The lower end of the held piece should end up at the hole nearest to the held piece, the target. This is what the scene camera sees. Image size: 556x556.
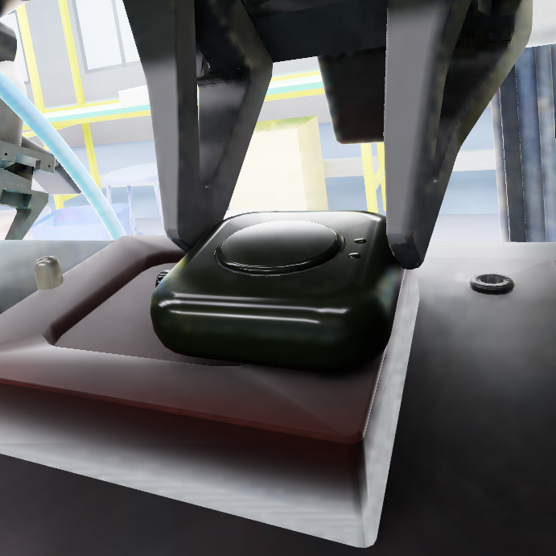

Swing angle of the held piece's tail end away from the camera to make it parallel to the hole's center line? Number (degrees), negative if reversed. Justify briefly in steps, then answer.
If it were straight, the held piece would be seen about 66° from end-on
It's seen about 62° from end-on
Its tail end leans 66 - 62 = 4° toward the camera, so its lower end points away from the camera
=> +4

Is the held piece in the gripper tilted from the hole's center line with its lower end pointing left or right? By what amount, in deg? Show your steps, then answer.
Lower end at (285, 298)
10 mm back along its center line: (278, 248)
If it were straight, that would be at (278, 246)
The difference has a component of 1.1 px left
At about 5.62 px/mm, that's 1.1 / 5.62 = 0.2 mm
Its tail end leans asin(0.2 / 10) = 1° that way, so its lower end points right
=> right, 1°

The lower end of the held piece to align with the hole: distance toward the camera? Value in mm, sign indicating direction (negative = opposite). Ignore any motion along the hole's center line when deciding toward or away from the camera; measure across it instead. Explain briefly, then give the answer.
Lower end at (285, 298), hole at (190, 293)
Gap along the axis ≈ 2.1 mm
Pushed straight in, it lands at (287, 308)
Its miss has a component of 26.8 px toward the camera
Scale that way ≈ 2.11 px/mm
Offset = 26.8 / 2.11 = 12.7 mm
=> -12.7

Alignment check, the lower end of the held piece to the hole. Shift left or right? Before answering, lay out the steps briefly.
Lower end at (285, 298), hole at (190, 293)
Gap along the axis ≈ 2.1 mm
Pushed straight in, it lands at (287, 308)
Its miss has a component of 92.9 px right
Scale that way ≈ 5.1 px/mm
Offset = 92.9 / 5.1 = 18.2 mm
=> left

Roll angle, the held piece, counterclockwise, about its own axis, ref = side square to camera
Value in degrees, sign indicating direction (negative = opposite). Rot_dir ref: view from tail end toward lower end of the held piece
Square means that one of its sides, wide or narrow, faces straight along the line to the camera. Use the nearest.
-19

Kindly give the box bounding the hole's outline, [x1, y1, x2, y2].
[23, 248, 332, 372]

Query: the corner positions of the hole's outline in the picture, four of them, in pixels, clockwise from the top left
(23, 342), (150, 248), (332, 251), (262, 372)

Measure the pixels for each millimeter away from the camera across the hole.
1.9

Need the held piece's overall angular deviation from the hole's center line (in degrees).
4°
